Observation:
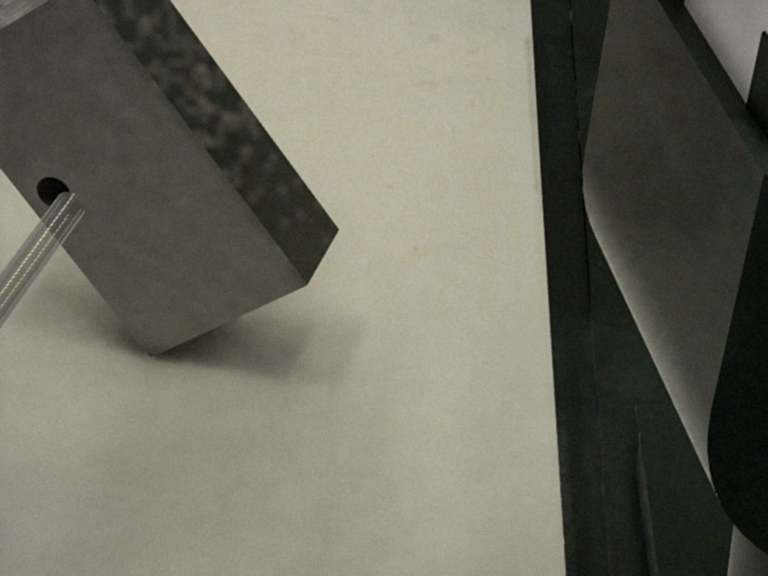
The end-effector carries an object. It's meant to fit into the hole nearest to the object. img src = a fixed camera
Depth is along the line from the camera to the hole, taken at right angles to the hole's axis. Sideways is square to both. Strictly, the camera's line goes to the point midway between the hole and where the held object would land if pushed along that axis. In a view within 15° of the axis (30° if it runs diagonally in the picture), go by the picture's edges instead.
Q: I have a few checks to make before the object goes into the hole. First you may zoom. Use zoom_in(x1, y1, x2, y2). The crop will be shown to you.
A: zoom_in(0, 140, 160, 300)
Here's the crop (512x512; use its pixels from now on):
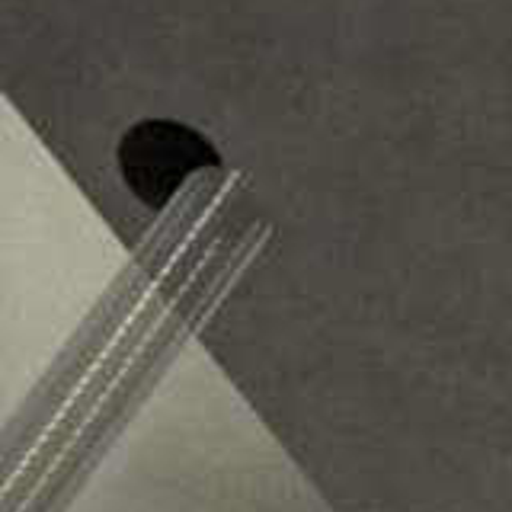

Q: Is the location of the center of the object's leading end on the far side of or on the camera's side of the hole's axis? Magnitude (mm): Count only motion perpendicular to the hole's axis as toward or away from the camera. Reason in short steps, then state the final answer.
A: Leading end at [226, 208], hole at [172, 169]
Gap along the axis ≈ 7.8 mm
Pushed straight in, it lands at [272, 149]
Its miss has a component of 76.9 px towards the camera
Scale that way ≈ 11.16 px/mm
Offset = 76.9 / 11.16 = 6.9 mm
Answer: 6.9 mm to the camera's side

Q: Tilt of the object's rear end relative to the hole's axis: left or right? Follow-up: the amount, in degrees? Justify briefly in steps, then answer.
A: Leading end at [226, 208]
30 mm back along its center line: [45, 454]
If it were straight, that would be at [39, 451]
The difference has a component of 6.6 px right
At about 15.79 px/mm, that's 6.6 / 15.79 = 0.4 mm
Its rear end leans asin(0.4 / 30) = 1° that way, so its leading end points left
Answer: 1° right

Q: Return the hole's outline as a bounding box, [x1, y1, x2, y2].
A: [117, 118, 228, 220]

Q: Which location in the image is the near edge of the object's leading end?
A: [249, 179]

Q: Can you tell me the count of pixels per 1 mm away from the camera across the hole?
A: 11.1

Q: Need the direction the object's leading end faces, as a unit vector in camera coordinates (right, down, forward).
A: [0.27, -0.55, 0.79]
